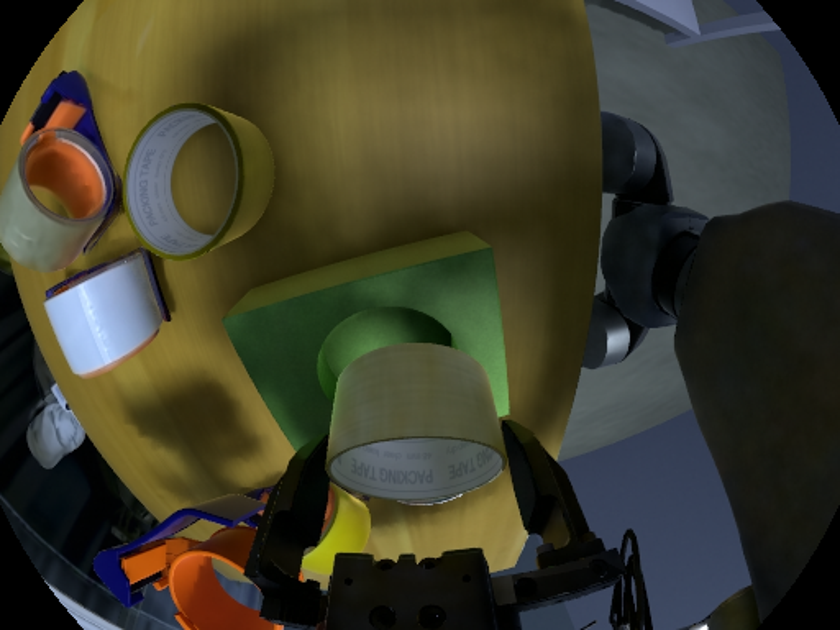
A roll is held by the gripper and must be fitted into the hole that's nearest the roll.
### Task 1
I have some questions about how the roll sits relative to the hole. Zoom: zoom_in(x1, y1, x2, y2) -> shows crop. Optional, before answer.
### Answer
zoom_in(270, 250, 570, 550)
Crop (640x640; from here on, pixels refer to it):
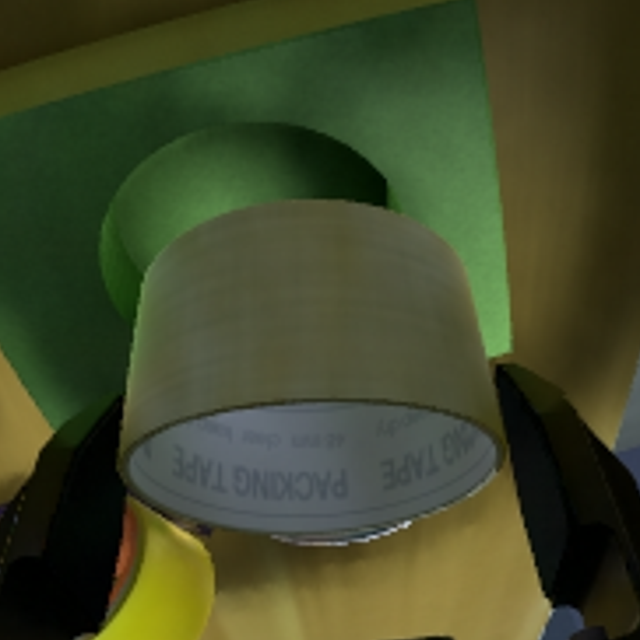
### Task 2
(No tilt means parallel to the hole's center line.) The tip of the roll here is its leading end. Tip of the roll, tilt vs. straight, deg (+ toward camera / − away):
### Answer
16°
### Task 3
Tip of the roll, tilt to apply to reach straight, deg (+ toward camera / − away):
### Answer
-16°
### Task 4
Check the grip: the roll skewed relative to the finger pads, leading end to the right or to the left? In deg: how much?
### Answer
0°
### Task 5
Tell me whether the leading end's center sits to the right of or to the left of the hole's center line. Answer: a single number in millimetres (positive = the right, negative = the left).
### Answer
11.2
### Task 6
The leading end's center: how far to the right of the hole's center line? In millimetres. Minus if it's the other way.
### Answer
11.2
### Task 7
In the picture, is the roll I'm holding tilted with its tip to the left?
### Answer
No
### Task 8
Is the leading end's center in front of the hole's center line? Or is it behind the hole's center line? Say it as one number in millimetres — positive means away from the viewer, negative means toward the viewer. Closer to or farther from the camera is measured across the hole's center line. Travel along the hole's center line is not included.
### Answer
3.6
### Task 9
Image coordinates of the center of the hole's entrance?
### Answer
x=255, y=265
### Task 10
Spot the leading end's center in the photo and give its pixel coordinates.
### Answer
x=305, y=312
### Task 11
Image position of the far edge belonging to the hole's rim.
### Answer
x=271, y=375
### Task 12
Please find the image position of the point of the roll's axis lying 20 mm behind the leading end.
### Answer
x=309, y=383
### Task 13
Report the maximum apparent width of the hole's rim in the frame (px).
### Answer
309
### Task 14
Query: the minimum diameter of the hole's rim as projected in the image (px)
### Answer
254
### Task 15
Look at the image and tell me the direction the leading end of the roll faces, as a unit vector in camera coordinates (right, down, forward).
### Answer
[-0.05, -0.64, 0.76]
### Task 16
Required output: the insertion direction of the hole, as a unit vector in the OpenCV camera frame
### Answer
[-0.12, -0.41, 0.90]
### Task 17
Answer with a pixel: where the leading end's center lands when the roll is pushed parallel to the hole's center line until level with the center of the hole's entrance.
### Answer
x=299, y=271
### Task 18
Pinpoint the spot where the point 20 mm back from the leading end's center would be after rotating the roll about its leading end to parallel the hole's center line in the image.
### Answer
x=315, y=368
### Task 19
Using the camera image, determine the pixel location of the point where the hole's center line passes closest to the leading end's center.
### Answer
x=258, y=306
